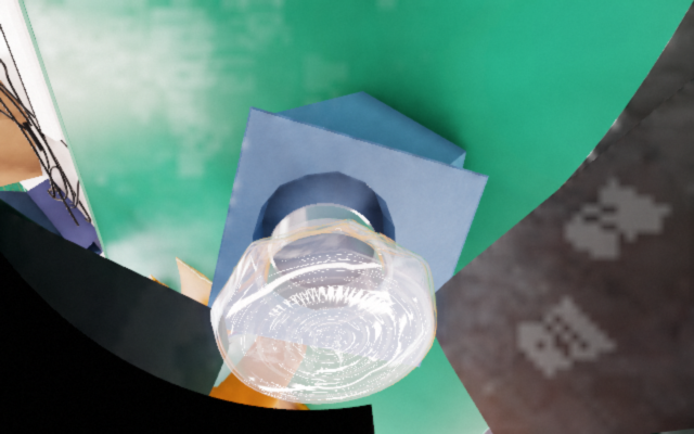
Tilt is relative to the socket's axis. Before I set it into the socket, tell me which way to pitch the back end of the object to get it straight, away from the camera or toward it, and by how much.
Toward the camera by 18°
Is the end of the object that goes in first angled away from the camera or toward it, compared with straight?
toward
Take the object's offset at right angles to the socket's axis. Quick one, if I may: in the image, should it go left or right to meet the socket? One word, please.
right
